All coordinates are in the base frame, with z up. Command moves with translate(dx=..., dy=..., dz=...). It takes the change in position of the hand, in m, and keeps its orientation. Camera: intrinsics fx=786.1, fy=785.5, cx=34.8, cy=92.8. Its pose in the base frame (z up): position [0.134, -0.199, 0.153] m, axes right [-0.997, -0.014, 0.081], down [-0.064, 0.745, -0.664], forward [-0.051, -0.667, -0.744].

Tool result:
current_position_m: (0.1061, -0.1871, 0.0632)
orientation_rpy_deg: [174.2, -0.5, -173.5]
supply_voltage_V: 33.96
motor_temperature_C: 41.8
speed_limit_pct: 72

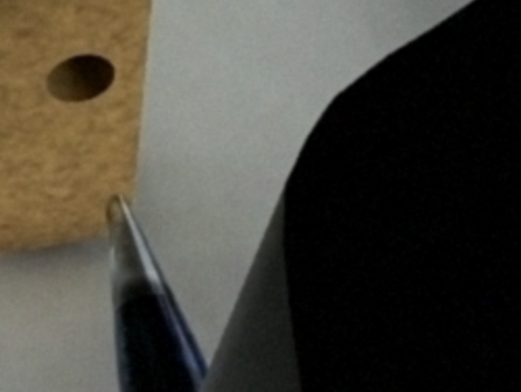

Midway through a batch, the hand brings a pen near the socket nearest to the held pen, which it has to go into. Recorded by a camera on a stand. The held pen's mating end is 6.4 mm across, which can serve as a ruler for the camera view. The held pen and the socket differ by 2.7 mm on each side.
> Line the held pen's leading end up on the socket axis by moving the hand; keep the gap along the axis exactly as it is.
translate(dx=-0.0005, dy=-0.0001, dz=-0.0025)

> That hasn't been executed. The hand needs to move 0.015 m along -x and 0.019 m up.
translate(dx=-0.0150, dy=0.0000, dz=0.0190)
